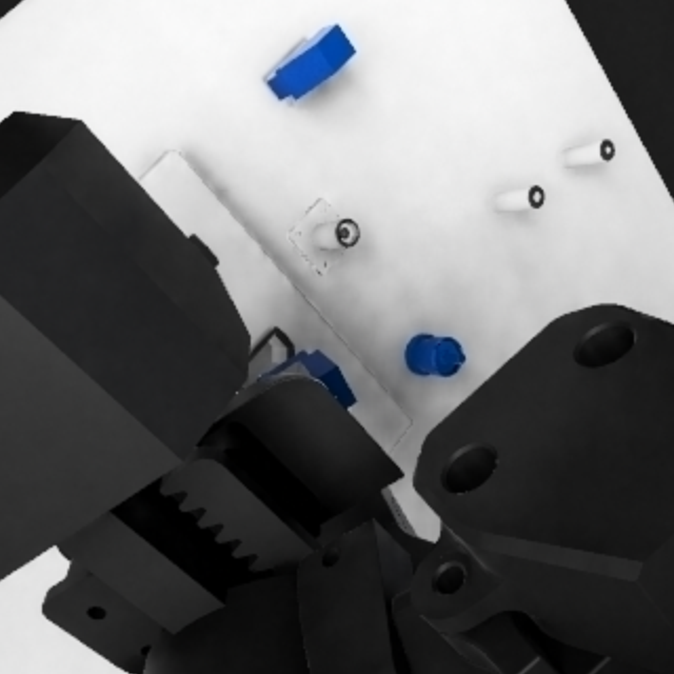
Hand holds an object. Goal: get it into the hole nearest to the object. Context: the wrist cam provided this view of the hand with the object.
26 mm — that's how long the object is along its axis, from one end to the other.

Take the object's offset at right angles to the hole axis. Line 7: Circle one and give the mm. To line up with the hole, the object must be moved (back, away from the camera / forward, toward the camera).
Forward, toward the camera, 4.0 mm

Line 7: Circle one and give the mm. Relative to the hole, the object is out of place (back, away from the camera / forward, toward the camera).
Back, away from the camera, 4.0 mm

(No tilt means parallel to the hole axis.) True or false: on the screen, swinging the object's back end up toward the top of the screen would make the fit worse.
False

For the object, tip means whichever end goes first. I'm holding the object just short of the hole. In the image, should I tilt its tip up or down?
Down

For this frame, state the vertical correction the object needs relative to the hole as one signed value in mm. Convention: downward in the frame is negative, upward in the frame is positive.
+1.3 mm

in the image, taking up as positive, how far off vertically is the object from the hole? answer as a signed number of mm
-1.3 mm
